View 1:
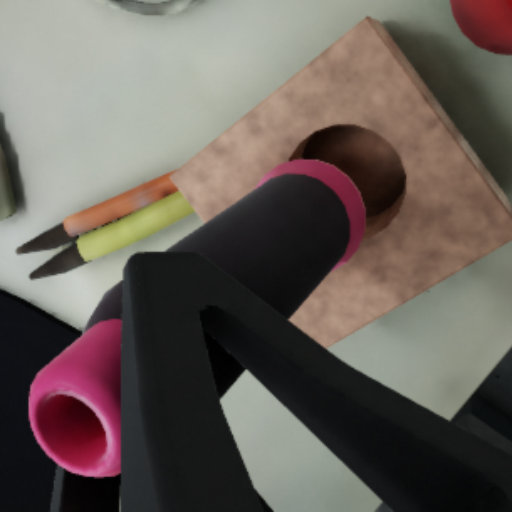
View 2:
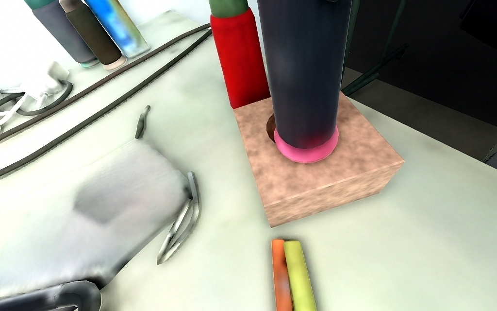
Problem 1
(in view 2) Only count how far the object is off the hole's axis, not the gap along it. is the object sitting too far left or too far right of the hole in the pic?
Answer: too far right

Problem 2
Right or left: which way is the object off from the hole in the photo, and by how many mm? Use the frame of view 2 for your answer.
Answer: Right, 7.3 mm

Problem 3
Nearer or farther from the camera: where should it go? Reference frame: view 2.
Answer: farther

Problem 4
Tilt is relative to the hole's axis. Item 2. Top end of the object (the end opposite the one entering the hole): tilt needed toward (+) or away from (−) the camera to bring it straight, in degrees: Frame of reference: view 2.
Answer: -6°

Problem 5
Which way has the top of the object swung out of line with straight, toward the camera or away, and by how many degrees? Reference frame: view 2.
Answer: Toward the camera, 6°

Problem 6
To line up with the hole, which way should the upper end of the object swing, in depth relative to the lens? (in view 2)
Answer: Away from the lens

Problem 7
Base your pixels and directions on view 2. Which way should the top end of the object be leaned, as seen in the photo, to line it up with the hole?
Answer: Right

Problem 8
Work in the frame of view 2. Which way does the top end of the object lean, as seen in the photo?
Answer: Left

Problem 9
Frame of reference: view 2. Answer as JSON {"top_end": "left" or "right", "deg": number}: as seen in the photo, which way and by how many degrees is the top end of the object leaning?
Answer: {"top_end": "left", "deg": 2}
